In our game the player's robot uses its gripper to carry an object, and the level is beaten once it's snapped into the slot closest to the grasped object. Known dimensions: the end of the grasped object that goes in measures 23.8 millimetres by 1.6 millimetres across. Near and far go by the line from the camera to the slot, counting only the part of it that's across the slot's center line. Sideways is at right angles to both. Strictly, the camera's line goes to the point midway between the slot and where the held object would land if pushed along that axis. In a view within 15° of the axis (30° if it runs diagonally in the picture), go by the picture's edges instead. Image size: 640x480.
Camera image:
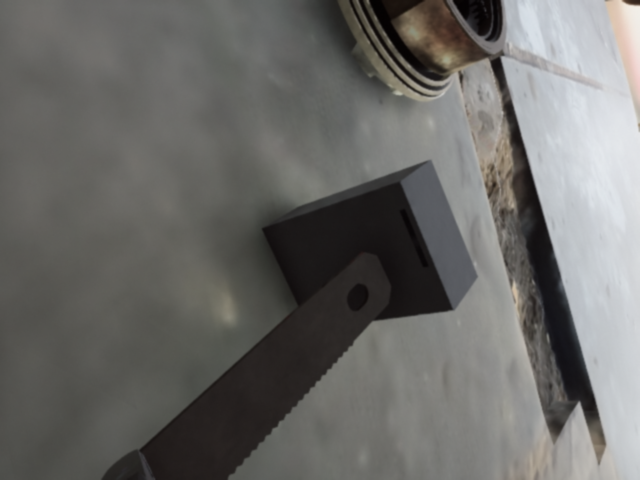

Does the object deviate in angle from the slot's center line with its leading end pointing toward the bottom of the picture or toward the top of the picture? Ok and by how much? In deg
1° up
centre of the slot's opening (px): (414, 238)

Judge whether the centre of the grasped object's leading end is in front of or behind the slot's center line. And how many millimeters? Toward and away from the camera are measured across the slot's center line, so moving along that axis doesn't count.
11 mm behind

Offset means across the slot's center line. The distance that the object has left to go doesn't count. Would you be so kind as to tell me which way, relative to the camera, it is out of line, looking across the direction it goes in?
Away from the camera
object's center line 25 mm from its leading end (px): (343, 310)
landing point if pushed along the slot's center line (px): (398, 256)
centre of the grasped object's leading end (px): (382, 271)

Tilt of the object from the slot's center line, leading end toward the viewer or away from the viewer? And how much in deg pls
13° toward

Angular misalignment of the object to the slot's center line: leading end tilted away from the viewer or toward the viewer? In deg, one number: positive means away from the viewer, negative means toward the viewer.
-13
